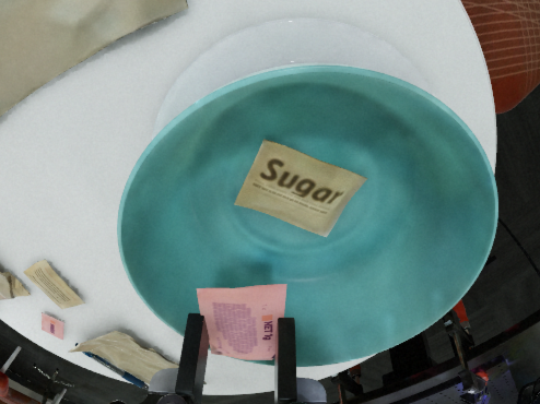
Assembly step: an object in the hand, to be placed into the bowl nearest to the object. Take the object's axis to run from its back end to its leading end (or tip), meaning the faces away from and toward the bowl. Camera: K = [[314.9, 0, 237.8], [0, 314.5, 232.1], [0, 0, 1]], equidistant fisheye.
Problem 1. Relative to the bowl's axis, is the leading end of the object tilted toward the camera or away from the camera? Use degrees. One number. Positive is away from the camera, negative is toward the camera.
-1
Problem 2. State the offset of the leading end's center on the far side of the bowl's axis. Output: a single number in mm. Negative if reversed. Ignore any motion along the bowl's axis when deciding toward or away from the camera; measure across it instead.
15.7
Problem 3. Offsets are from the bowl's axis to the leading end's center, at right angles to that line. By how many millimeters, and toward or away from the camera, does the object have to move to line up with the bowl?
15.7 mm toward the camera.
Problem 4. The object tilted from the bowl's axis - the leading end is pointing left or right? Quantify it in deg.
0 degrees
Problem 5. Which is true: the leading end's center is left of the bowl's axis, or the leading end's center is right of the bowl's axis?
left
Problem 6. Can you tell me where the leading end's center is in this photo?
x=248, y=321
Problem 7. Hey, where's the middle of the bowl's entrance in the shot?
x=316, y=280
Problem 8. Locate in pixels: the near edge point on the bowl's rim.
x=324, y=72
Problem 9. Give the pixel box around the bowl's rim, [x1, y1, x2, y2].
[122, 72, 494, 365]
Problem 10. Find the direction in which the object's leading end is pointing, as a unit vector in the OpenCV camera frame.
[0.07, -0.66, 0.75]
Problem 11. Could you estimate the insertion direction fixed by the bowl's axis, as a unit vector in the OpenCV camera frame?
[0.07, -0.65, 0.76]
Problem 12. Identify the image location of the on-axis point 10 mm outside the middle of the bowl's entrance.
x=318, y=298
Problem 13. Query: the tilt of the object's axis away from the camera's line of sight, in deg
57 degrees
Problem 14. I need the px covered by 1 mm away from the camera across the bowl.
1.5
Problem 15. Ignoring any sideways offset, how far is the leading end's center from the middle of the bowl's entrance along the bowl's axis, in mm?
9.9 mm
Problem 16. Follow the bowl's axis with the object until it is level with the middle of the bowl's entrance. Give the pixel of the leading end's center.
x=249, y=303
